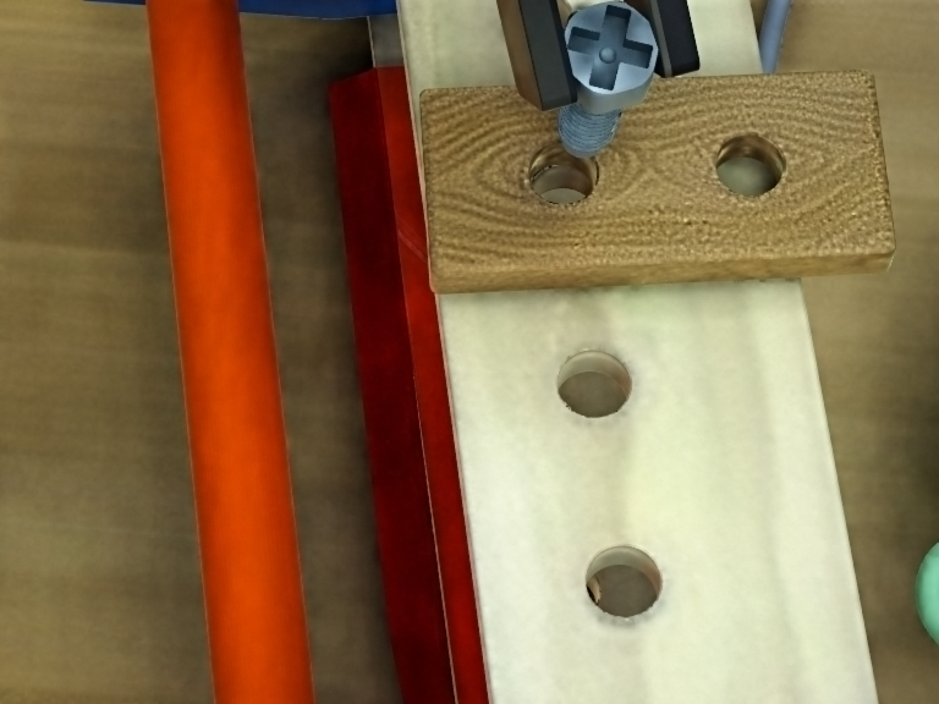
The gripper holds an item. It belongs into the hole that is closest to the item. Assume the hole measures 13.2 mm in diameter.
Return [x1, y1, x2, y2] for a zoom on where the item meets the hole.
[450, 20, 690, 260]
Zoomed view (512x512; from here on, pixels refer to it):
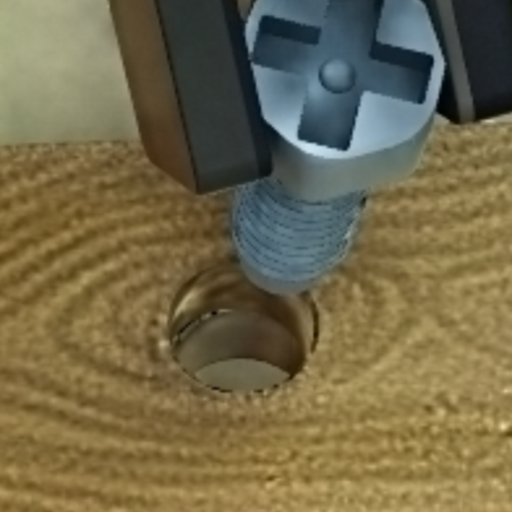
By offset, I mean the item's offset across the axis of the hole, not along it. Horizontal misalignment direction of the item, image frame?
right
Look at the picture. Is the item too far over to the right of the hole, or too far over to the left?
right
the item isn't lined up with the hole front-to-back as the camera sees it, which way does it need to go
forward, toward the camera
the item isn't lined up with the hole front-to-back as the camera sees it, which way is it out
back, away from the camera
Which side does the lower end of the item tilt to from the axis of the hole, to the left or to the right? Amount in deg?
3° left
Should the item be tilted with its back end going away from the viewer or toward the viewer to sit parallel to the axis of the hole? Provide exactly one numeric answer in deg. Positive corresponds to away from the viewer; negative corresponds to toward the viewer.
+10
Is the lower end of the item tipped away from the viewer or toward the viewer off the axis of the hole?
Away
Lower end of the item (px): (283, 253)
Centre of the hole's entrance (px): (240, 324)
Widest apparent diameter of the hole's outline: 147 px
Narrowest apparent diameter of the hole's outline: 128 px
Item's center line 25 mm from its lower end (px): (310, 164)
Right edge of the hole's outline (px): (314, 332)
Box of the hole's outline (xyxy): [167, 259, 313, 389]
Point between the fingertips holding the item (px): (338, 130)
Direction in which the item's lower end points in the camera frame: [-0.06, 0.24, 0.97]
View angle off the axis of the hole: 27°
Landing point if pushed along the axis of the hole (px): (280, 276)
